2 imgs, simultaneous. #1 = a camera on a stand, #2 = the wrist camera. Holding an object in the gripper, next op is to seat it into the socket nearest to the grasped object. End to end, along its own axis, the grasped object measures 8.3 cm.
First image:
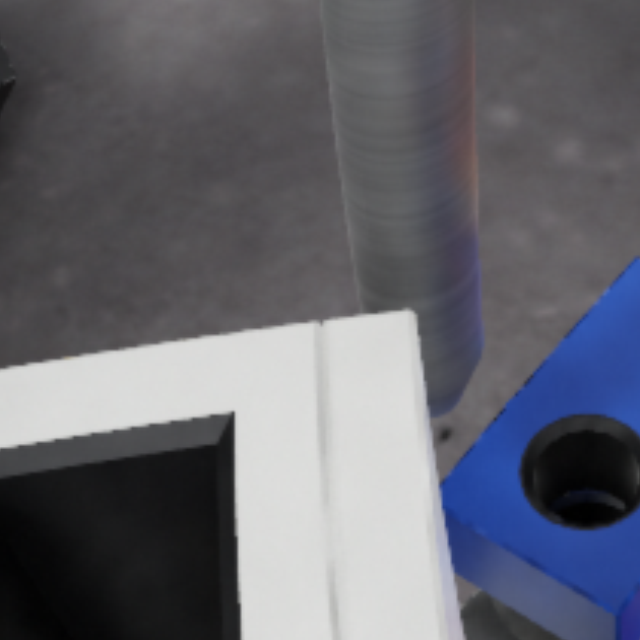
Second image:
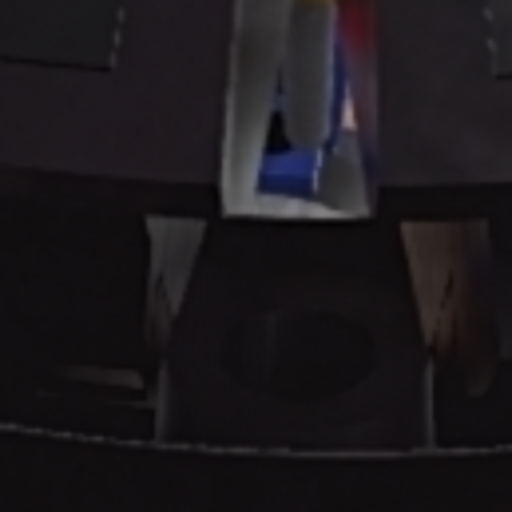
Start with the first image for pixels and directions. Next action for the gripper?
Shift the object 9.9 mm to the right and 0.6 mm further from the camera. Then guide it straight in.
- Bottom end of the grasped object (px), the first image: x=430, y=392
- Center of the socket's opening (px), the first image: x=586, y=471
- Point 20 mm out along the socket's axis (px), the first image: x=589, y=287
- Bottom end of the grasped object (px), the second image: x=307, y=143
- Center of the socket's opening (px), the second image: x=274, y=132
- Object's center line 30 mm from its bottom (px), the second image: x=308, y=45
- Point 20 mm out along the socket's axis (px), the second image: x=271, y=76
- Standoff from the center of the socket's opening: 11.6 mm
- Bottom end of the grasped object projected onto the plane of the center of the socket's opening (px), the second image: x=307, y=174
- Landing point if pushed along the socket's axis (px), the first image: x=445, y=490
